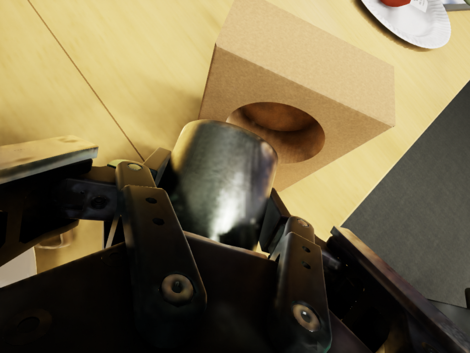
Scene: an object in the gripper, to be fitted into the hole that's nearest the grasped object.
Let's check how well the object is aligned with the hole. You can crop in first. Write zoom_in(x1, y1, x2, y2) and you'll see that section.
zoom_in(100, 40, 370, 310)
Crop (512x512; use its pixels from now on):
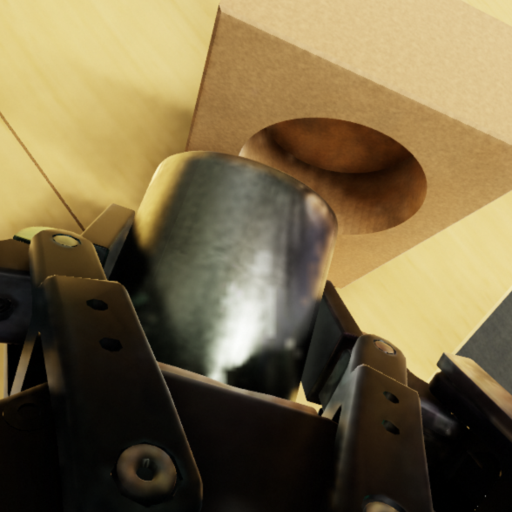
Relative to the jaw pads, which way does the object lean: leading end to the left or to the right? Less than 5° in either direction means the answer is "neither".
neither
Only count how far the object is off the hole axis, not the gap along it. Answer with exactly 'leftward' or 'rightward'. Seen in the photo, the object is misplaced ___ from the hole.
leftward
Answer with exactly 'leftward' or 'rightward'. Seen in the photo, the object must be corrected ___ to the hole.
rightward
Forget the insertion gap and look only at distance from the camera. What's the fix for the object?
Move it away from the camera.
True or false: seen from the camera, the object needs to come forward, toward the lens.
False
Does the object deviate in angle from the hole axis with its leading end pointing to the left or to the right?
right
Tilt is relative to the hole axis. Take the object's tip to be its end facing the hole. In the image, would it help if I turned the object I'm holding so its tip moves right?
No
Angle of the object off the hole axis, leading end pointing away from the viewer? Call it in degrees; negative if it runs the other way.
-9.0
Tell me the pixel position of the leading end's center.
(249, 199)
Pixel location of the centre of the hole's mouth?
(327, 186)
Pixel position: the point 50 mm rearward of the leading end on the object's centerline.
(193, 360)
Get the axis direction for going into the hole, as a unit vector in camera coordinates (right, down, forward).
[0.26, -0.88, 0.39]
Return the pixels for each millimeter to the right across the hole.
3.1
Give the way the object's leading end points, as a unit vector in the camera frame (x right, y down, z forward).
[0.30, -0.92, 0.24]
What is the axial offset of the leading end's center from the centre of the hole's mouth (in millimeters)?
13.4 mm
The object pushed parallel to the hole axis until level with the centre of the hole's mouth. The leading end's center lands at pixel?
(260, 164)
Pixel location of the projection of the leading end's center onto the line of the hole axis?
(318, 222)
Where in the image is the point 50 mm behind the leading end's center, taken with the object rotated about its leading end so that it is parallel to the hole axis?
(198, 359)
